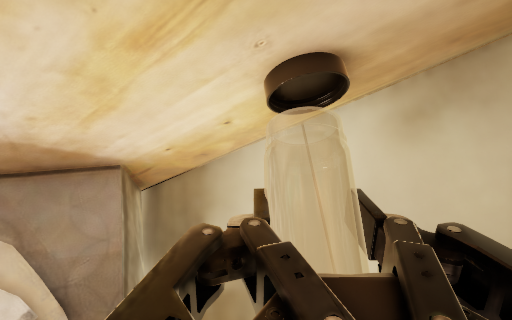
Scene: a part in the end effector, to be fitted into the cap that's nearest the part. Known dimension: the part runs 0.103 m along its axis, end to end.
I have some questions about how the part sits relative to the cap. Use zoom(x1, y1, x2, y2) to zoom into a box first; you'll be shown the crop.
zoom(200, 40, 480, 320)
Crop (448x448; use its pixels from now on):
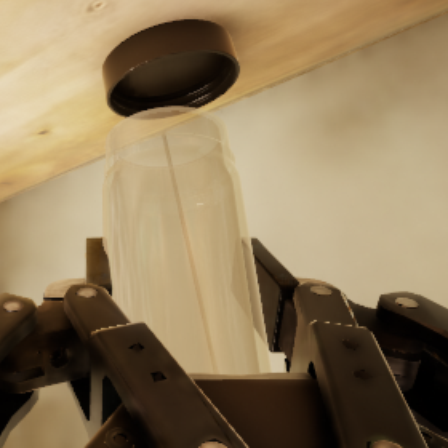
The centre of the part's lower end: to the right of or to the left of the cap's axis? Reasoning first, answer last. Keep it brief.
Leading end at [165, 141], cap at [172, 89]
Gap along the axis ≈ 19.8 mm
Pushed straight in, it lands at [155, 94]
Its miss has a component of 17.8 px left
Scale that way ≈ 2.69 px/mm
Offset = 17.8 / 2.69 = 6.6 mm
Answer: Left
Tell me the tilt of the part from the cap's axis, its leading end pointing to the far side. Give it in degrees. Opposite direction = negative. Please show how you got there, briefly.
If it were straight, the part would be seen about 69° from end-on
It's seen about 59° from end-on
Its tail end leans 69 - 59 = 10° to the near side, so its leading end points to the far side
Answer: 10
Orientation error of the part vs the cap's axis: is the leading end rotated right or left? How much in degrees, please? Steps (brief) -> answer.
Leading end at [165, 141]
50 mm back along its center line: [177, 274]
If it were straight, that would be at [195, 276]
The difference has a component of 16.3 px left
At about 3.06 px/mm, that's 16.3 / 3.06 = 5.3 mm
Its tail end leans asin(5.3 / 50) = 6° that way, so its leading end points right
Answer: Right, 6°
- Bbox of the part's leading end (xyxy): [105, 105, 228, 169]
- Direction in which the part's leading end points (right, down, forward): [-0.01, -0.90, 0.43]
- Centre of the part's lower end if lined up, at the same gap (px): [183, 137]
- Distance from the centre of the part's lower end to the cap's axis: 6.6 mm
